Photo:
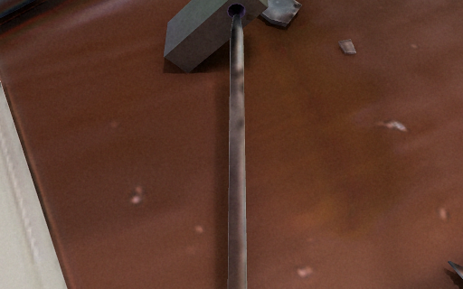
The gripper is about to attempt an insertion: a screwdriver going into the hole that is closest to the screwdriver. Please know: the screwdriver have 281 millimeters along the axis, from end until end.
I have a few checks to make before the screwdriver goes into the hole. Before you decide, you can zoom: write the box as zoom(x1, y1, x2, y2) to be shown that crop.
zoom(200, 0, 300, 100)
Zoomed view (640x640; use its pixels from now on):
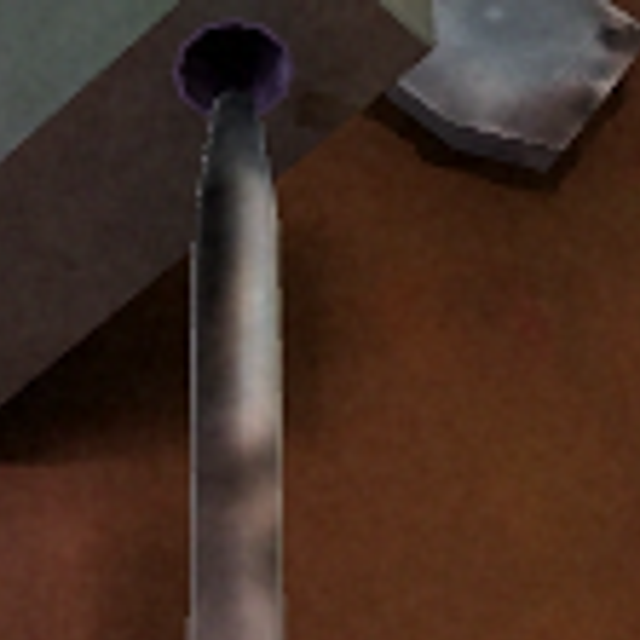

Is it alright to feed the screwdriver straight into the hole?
Not yet. Tilt the screwdriver's tail end 5° closer to the camera, pivoting on its leading end. Then slide it straight in.

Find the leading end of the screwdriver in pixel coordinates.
[234, 105]

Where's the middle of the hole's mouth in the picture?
[233, 71]

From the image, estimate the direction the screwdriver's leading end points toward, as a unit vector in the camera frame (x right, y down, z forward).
[-0.02, -0.84, 0.55]

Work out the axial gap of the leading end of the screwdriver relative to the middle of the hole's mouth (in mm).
4 mm

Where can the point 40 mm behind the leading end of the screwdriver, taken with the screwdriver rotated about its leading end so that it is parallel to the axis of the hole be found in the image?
[244, 479]

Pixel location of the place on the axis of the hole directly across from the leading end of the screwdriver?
[234, 101]

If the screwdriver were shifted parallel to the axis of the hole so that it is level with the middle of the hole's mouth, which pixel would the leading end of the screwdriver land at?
[234, 75]

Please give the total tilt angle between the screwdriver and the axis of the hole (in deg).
5°
